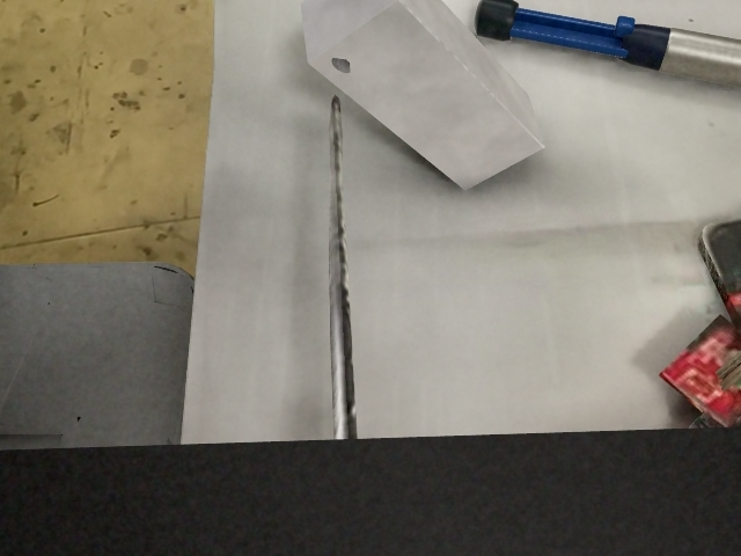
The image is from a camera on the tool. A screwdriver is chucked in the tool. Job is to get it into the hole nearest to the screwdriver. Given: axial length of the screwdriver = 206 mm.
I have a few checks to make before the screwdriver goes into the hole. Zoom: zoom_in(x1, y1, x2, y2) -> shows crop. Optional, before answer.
zoom_in(270, 20, 420, 170)
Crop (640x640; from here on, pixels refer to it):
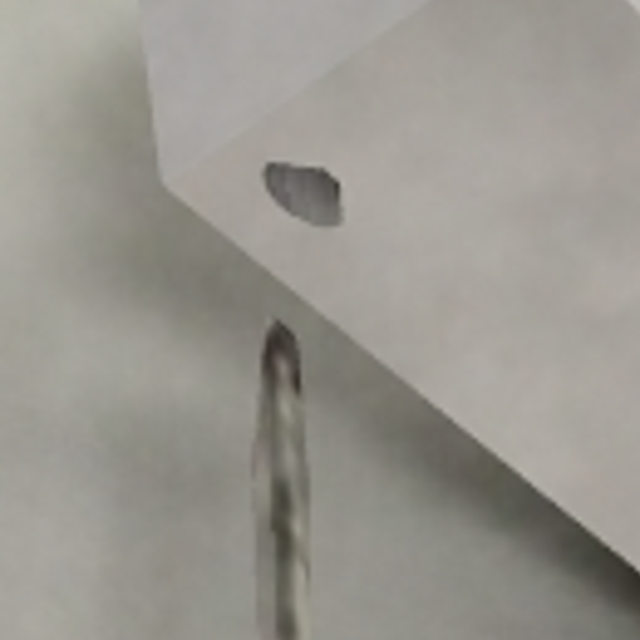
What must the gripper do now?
Tilt the screwdriver's back end 5 degrees right and 2 degrees away from the camera, pivoting on its leading end. Move the screwdriver 3.3 mm right and 2.6 mm towards the camera. Then guide it straight in.
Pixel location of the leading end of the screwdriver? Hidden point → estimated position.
(280, 326)
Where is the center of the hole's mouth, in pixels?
(307, 192)
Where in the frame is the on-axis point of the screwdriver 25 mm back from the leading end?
(284, 603)
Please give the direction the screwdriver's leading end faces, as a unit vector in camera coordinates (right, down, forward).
[-0.04, -0.84, 0.54]
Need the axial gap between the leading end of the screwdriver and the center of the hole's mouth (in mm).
9.5 mm
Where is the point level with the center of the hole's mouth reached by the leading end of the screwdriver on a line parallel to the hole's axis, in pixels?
(265, 227)
